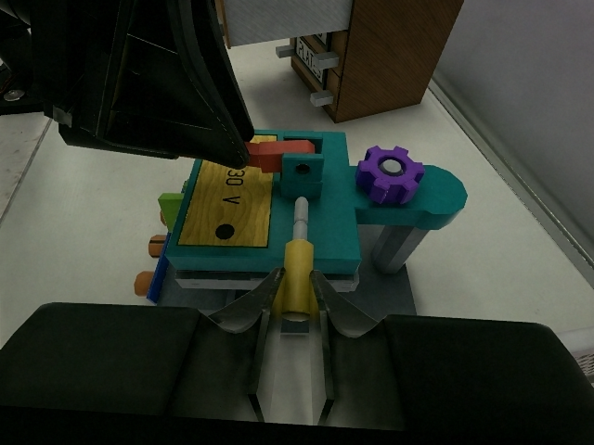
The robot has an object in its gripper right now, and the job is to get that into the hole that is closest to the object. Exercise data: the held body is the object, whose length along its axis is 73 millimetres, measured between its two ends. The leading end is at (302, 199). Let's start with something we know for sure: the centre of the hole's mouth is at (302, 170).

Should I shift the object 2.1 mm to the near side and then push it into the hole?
No. That move goes the wrong way. Shift the object 2.1 mm to the far side. Then slide it straight in.
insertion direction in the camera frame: [0.03, -0.83, 0.56]
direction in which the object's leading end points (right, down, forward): [0.05, -0.82, 0.58]
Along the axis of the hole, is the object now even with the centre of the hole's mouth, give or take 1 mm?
no
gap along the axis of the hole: 26.5 mm
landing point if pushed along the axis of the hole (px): (302, 168)
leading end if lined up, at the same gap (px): (301, 201)
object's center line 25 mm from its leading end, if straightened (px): (301, 233)
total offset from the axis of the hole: 2.1 mm
